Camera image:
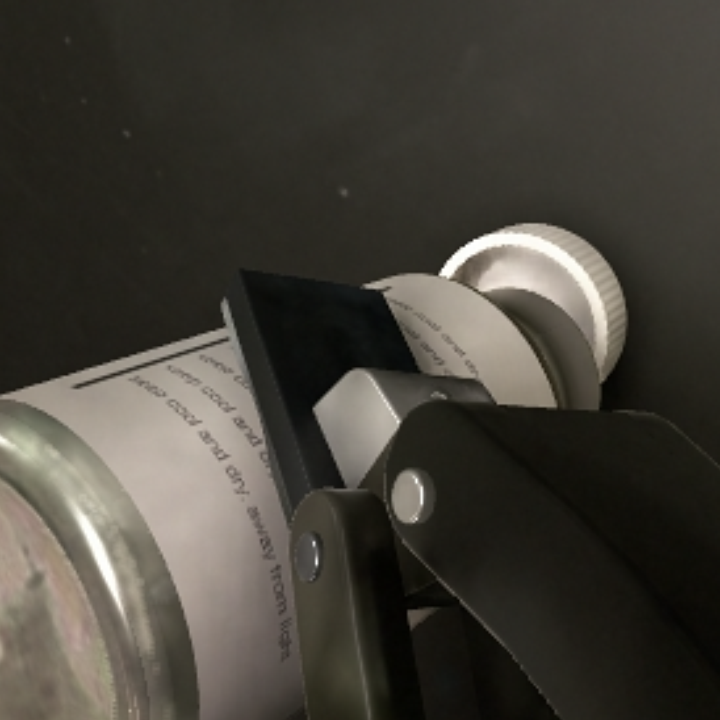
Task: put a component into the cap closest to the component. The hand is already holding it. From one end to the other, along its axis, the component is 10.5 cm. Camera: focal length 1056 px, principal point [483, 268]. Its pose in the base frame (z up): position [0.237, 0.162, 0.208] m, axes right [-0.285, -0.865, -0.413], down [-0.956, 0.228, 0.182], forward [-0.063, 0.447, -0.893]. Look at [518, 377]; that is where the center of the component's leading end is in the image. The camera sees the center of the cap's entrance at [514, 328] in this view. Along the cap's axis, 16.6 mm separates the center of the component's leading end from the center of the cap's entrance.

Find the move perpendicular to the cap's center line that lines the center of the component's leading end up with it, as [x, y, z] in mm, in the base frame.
[7.0, 5.9, 0.0]

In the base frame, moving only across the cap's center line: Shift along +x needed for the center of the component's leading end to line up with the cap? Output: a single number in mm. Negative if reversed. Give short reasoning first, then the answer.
Move right ≈ -7.8 mm, along [-0.31, -0.95, 0.00]
Move down in the image ≈ -4.7 mm, along [-0.95, 0.31, 0.00]
x: -7.8 × -0.31 + -4.7 × -0.95 = 6.9 mm
=> 6.9

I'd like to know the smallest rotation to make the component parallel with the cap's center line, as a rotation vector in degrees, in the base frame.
[10, -2, 0]

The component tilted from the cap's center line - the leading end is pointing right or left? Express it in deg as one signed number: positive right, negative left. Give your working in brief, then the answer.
Leading end at [518, 377]
50 mm back along its center line: [340, 467]
If it were straight, that would be at [387, 471]
The difference has a component of 50.7 px left
At about 5.94 px/mm, that's 50.7 / 5.94 = 8.5 mm
Its tail end leans asin(8.5 / 50) = 10° that way, so its leading end points right
=> 10

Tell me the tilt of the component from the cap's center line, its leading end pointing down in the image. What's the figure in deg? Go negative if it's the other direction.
-1

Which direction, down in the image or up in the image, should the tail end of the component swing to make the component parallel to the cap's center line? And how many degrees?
1 degree up

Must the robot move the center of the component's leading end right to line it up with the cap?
no

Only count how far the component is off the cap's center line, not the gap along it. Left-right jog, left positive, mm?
7.8 mm

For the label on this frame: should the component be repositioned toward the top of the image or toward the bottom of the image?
Top

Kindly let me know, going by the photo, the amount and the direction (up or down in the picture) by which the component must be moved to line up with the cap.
Up, 4.7 mm

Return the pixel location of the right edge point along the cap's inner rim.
[596, 337]

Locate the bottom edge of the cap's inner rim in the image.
[514, 410]

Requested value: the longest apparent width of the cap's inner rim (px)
171

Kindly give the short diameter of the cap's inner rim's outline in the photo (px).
151

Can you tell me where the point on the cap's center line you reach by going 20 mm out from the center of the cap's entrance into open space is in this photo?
[473, 353]

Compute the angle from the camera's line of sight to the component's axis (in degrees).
37

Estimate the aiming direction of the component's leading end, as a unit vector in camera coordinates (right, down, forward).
[0.56, -0.18, 0.81]

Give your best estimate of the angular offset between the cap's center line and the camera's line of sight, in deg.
27

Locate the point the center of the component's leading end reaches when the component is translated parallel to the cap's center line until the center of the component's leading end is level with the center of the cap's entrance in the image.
[550, 355]

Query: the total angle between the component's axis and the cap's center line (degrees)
10
